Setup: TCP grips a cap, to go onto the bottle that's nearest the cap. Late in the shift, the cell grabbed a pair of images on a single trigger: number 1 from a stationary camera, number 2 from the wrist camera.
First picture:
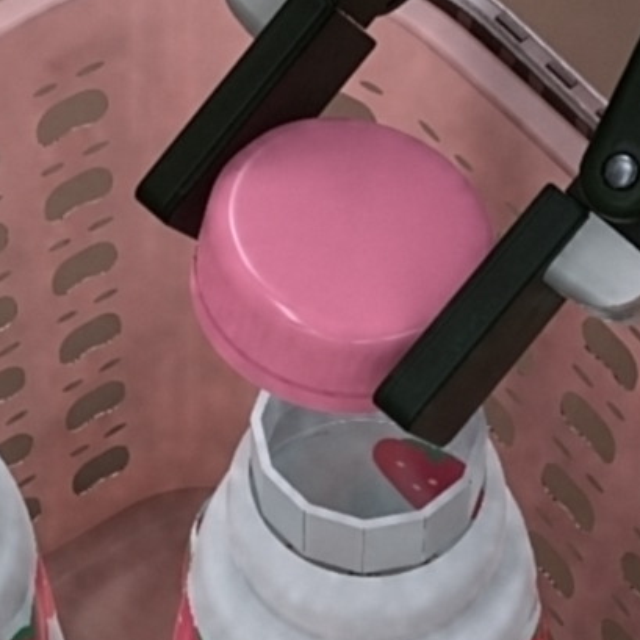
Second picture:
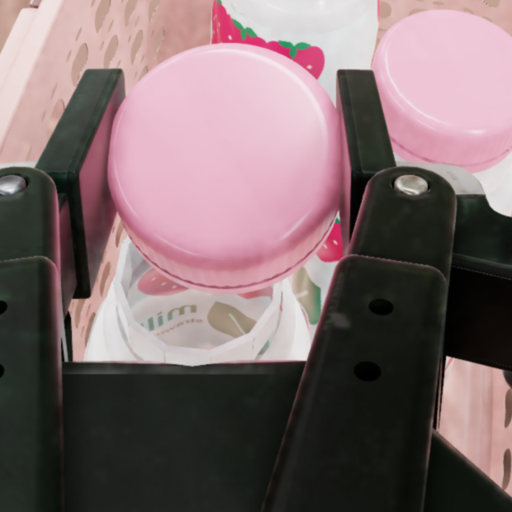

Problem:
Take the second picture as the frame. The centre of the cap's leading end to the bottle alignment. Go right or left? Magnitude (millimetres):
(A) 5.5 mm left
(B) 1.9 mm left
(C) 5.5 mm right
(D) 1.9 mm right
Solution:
A

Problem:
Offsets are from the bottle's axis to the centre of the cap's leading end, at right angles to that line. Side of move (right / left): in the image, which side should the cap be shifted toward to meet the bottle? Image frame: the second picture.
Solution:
Left

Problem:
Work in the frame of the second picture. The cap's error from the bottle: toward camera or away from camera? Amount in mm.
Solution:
Away from camera, 2.3 mm.

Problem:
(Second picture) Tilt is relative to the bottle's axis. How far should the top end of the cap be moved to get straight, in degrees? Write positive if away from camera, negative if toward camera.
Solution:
+10°

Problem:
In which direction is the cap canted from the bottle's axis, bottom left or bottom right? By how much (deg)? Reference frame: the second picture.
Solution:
4 deg right

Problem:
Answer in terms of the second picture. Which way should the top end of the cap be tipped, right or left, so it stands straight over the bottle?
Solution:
It should be tipped right.
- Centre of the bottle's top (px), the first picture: (369, 424)
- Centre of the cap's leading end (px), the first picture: (333, 294)
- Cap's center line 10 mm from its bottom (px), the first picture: (346, 250)
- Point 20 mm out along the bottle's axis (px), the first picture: (372, 351)
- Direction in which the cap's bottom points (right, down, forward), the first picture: [-0.14, 0.65, 0.74]
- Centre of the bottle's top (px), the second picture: (199, 271)
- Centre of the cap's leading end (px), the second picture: (230, 178)
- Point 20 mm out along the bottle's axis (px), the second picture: (199, 223)
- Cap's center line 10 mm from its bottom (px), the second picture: (227, 157)
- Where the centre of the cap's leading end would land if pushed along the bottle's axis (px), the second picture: (227, 259)
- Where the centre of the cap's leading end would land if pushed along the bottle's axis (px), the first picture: (330, 412)

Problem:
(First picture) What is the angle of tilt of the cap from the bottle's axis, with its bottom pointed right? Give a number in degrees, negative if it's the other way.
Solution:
-9

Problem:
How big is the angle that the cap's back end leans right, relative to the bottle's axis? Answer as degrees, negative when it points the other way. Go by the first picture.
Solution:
9

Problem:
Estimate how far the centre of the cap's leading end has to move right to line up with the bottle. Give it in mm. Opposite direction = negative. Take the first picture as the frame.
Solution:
5.8

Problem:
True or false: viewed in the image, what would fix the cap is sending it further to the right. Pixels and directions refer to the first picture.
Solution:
True
